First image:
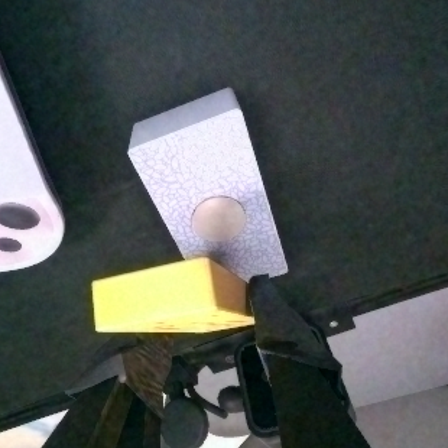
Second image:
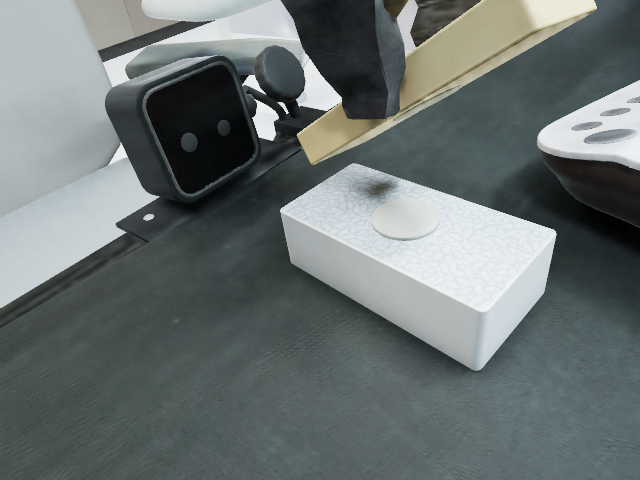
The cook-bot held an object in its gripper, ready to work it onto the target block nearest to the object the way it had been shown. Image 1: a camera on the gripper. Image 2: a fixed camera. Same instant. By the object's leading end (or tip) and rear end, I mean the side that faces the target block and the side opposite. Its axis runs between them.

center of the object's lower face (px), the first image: (201, 286)
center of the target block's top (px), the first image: (219, 220)
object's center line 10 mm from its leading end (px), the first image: (206, 323)
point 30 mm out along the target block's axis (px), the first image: (229, 282)
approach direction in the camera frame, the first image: [-0.04, -0.59, 0.81]
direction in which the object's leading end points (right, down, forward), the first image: [-0.15, -0.94, 0.31]
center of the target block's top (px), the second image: (405, 216)
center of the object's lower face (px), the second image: (427, 104)
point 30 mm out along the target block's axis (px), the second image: (403, 115)
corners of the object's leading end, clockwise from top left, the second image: (310, 168), (543, 31), (601, 10), (367, 142)
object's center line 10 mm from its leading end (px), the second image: (410, 67)
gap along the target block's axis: 30.0 mm
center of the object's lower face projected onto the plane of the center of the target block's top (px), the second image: (426, 205)
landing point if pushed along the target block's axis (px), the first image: (195, 224)
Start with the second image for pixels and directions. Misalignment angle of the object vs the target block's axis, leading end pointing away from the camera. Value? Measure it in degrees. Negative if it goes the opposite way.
-27
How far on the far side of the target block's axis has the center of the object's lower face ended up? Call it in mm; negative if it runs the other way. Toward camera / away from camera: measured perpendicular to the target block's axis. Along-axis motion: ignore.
5.5
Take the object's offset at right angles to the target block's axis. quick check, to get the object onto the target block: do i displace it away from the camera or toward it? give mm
toward the camera, 5.5 mm
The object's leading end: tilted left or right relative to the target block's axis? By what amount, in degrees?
24 degrees right
